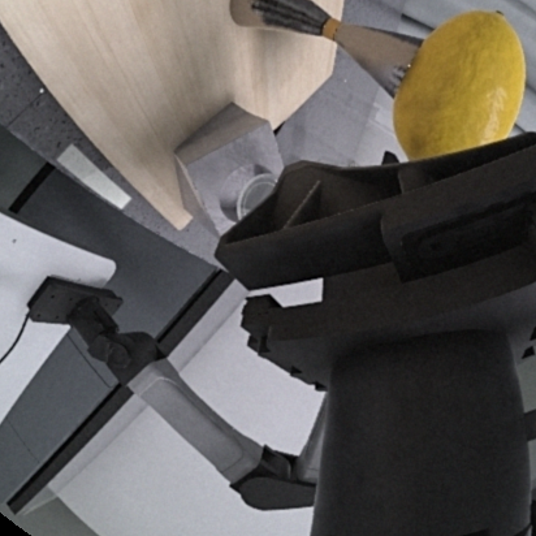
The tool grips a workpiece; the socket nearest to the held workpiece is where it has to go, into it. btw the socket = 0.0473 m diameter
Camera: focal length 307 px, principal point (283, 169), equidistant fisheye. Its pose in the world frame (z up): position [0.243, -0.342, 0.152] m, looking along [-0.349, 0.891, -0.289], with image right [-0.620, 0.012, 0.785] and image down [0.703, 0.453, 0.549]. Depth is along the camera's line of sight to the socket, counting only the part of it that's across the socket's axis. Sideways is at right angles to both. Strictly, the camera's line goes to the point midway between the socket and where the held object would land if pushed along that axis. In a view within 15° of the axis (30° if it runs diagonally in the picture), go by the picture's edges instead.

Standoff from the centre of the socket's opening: 24.1 mm
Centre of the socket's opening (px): (249, 194)
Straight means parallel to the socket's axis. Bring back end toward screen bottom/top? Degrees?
Toward screen bottom, 16°
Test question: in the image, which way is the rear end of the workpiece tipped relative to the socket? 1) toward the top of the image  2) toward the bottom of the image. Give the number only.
1
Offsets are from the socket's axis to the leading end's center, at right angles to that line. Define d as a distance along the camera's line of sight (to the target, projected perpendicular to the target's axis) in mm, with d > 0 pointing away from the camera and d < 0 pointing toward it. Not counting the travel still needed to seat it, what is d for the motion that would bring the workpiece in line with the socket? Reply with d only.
3.3
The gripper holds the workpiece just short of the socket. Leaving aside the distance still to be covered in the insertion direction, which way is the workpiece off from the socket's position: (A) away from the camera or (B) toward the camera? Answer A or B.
B
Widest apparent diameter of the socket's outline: 64 px
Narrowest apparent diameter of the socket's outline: 52 px
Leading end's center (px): (263, 205)
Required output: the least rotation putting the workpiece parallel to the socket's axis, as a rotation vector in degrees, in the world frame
[-9, 11, 10]
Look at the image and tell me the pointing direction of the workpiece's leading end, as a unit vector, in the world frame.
[0.07, 0.68, -0.73]
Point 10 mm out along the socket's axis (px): (255, 200)
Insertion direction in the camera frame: [-0.52, -0.33, 0.79]
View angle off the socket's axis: 36°
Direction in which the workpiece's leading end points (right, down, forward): [-0.61, -0.04, 0.79]
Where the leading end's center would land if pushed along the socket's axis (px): (247, 191)
